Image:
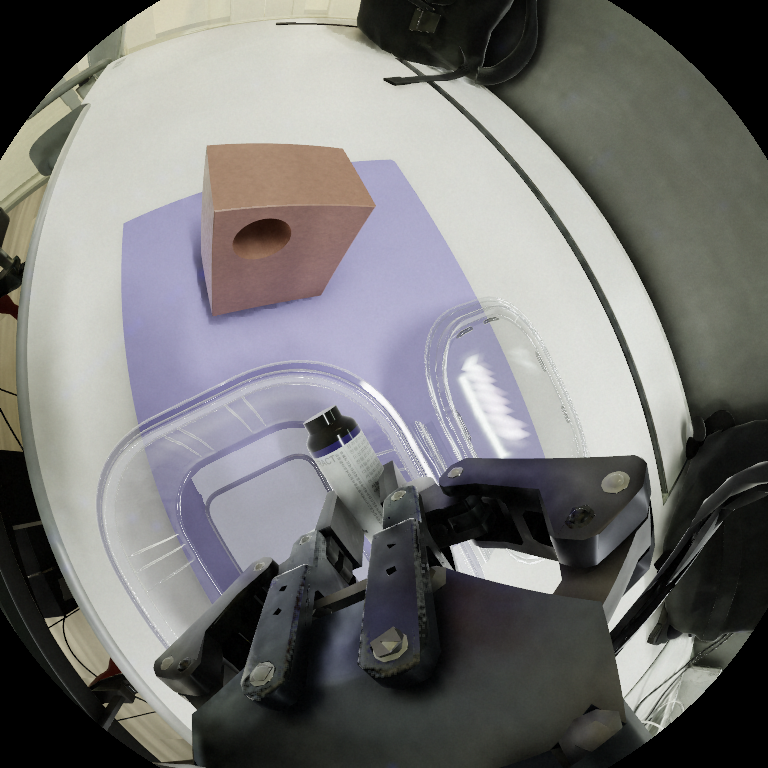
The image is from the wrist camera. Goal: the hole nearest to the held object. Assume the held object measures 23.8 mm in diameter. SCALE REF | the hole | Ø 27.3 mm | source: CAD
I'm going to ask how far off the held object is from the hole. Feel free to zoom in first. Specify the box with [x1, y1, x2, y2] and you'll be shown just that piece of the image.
[150, 180, 620, 650]
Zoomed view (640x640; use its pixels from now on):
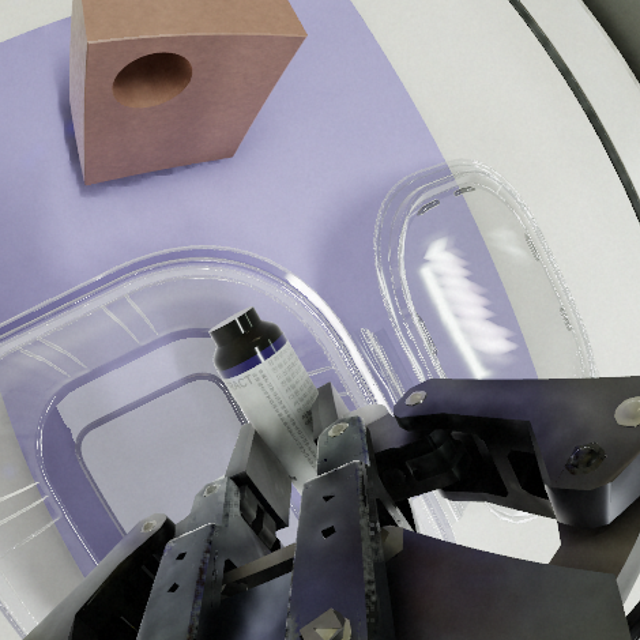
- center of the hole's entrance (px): (152, 81)
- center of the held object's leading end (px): (230, 318)
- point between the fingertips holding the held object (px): (301, 426)
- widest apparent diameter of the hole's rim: 83 px
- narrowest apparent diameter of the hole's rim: 50 px
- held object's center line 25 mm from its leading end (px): (271, 386)
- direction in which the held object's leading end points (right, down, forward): [-0.48, -0.87, -0.10]
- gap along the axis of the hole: 79.5 mm
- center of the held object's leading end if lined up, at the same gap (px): (229, 313)
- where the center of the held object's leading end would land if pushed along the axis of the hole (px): (159, 108)

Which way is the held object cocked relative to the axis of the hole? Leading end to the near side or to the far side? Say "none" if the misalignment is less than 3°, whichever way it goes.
near side

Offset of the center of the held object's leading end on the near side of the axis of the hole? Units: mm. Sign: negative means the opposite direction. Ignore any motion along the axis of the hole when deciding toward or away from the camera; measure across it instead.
-16.3

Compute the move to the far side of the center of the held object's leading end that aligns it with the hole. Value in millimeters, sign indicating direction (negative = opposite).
-16.3

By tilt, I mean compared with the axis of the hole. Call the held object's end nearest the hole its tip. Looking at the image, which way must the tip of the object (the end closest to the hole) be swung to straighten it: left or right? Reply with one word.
right

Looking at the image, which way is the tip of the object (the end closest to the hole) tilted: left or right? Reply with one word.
left
